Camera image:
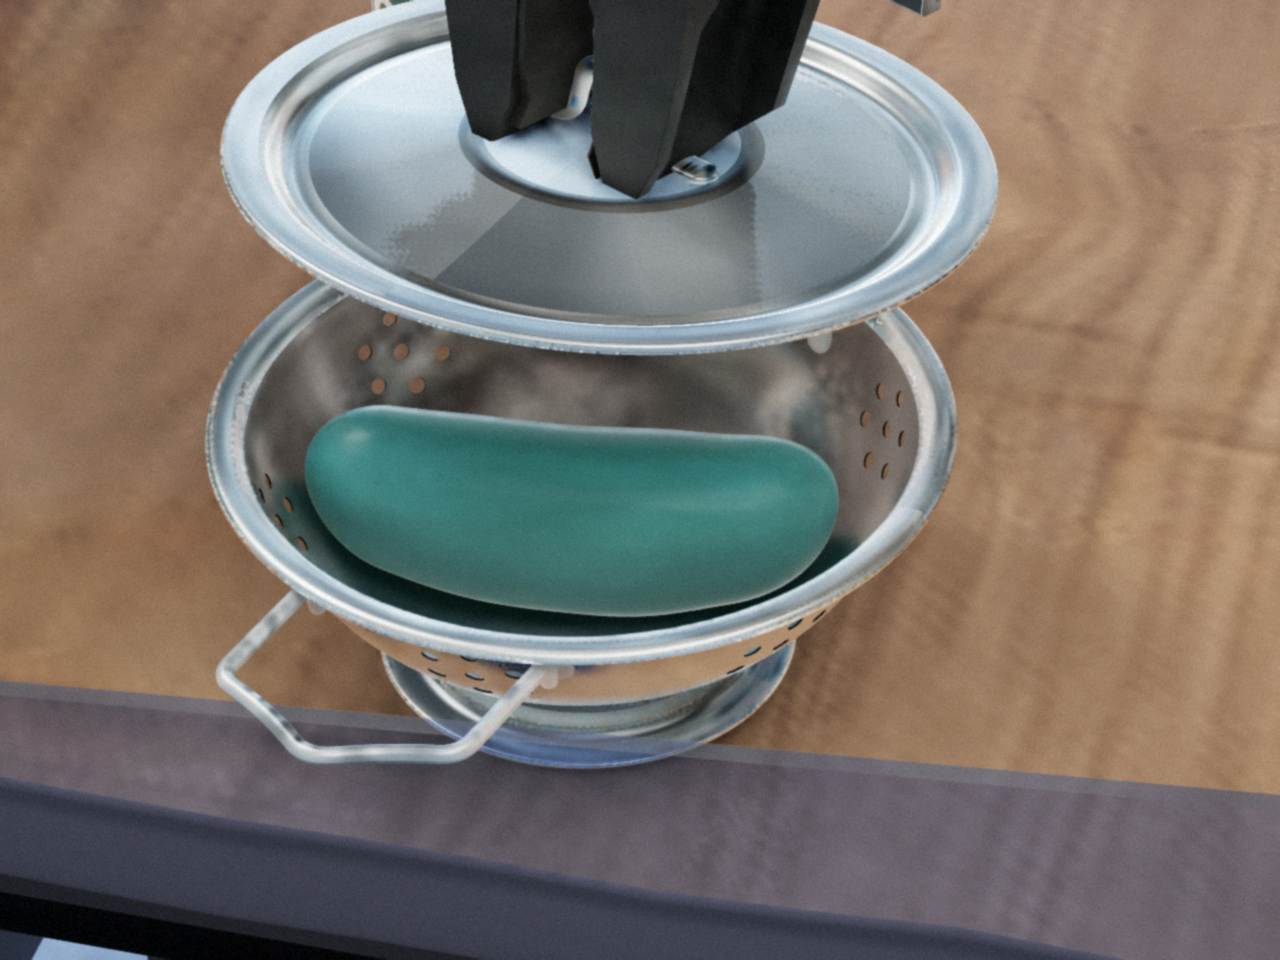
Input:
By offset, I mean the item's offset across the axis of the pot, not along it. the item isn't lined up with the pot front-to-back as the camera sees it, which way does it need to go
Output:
forward, toward the camera
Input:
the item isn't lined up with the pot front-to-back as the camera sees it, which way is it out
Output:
back, away from the camera
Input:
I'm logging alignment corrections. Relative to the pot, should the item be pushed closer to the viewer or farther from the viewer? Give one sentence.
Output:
It should be pushed closer to the viewer.
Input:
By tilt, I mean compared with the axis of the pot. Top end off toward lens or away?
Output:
away
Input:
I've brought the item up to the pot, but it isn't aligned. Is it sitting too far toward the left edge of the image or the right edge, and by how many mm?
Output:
The right edge, 5 mm
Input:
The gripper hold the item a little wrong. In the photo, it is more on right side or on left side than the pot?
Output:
Right side
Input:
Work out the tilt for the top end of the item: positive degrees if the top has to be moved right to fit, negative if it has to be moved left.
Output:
-4°
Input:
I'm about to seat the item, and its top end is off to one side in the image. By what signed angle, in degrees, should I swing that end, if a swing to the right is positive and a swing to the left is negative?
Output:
-4°
